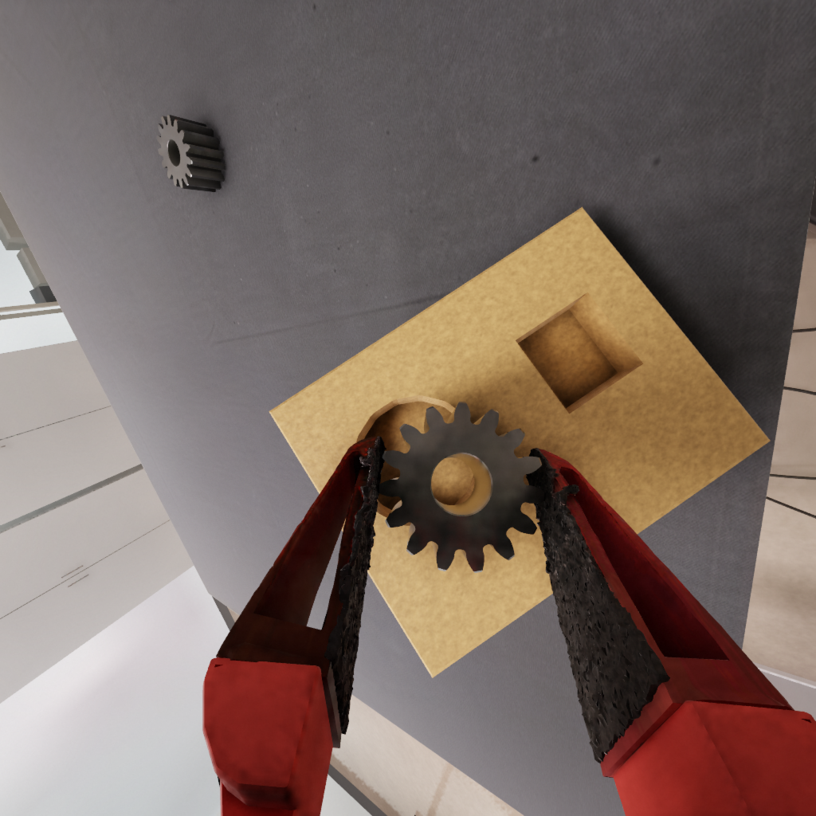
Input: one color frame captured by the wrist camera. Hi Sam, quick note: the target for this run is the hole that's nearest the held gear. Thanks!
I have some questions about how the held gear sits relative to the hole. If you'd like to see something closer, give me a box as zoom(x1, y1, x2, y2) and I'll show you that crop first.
zoom(300, 330, 640, 670)
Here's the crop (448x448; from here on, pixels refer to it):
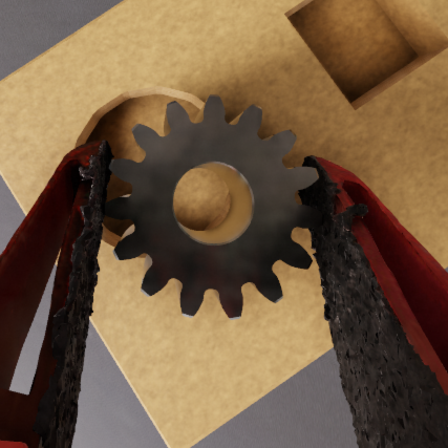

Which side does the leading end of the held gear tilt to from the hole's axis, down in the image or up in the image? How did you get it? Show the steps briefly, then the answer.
Leading end at (199, 199)
20 mm back along its center line: (209, 201)
If it were straight, that would be at (208, 209)
The difference has a component of 7.3 px up in the image
At about 5.01 px/mm, that's 7.3 / 5.01 = 1.5 mm
Its tail end leans asin(1.5 / 20) = 4° that way, so its leading end points down in the image
Answer: Down

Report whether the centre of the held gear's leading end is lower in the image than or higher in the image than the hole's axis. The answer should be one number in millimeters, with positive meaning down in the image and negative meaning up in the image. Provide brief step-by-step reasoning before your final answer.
Leading end at (199, 199), hole at (155, 171)
Gap along the axis ≈ 5.6 mm
Pushed straight in, it lands at (197, 196)
Its miss has a component of 25.7 px down in the image
Scale that way ≈ 3.88 px/mm
Offset = 25.7 / 3.88 = 6.6 mm
Answer: 6.6

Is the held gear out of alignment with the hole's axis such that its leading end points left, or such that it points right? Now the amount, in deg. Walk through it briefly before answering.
Leading end at (199, 199)
20 mm back along its center line: (209, 201)
If it were straight, that would be at (208, 209)
The difference has a component of 0.9 px right
At about 4.94 px/mm, that's 0.9 / 4.94 = 0.2 mm
Its tail end leans asin(0.2 / 20) = 1° that way, so its leading end points left
Answer: Left, 1 degree

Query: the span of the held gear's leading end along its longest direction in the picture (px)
176 px

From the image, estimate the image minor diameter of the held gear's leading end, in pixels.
169 px

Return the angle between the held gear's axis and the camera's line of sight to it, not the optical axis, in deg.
6 degrees

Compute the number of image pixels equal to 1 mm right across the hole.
3.8

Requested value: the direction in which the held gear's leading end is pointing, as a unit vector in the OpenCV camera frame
[0.02, 0.19, 0.98]

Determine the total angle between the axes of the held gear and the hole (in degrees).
4 degrees
